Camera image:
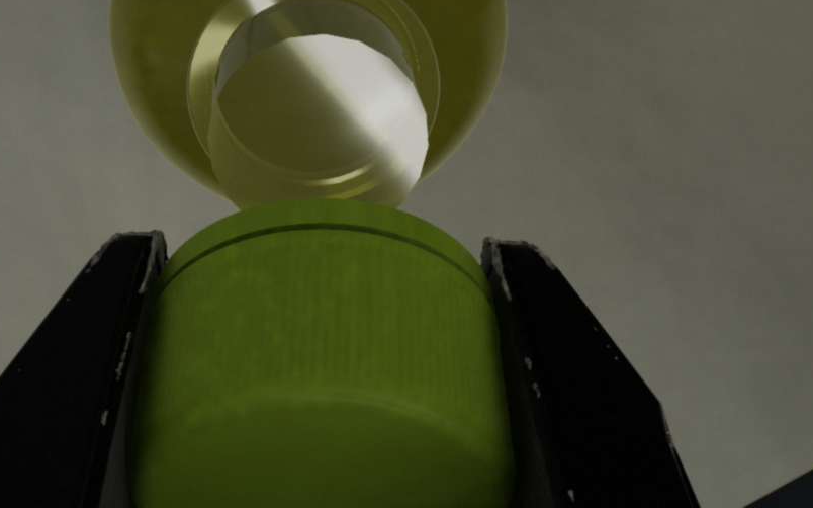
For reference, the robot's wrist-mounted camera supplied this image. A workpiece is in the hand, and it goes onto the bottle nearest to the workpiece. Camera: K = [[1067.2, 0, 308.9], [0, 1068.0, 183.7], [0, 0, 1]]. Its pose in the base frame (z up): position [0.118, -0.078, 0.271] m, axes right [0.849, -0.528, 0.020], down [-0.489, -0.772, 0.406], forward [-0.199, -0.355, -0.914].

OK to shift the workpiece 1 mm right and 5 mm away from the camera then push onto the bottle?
Not yet. That move goes the wrong way. Tilt the workpiece's back end 3.1 degrees right and 19.3 degrees toward the camera, pivoting on its leading end. Move the workpiece 1 mm right and 5 mm toward the camera. Then slide it straight on.
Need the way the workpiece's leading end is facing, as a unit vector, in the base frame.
[0.20, 0.26, -0.94]
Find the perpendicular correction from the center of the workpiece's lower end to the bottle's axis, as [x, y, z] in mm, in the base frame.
[2.8, 3.7, 0.0]
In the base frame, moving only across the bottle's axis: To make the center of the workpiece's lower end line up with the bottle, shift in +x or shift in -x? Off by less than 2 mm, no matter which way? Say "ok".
+x
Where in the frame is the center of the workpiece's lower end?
[322, 316]
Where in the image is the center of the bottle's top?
[318, 141]
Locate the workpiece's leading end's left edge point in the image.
[154, 320]
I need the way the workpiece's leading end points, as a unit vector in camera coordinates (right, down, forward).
[0.01, -0.69, 0.73]
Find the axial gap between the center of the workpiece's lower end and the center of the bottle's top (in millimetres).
29 mm
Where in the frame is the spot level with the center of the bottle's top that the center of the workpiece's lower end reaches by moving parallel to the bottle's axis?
[314, 180]
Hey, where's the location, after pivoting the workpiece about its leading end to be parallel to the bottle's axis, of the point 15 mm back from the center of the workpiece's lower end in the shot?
[328, 422]
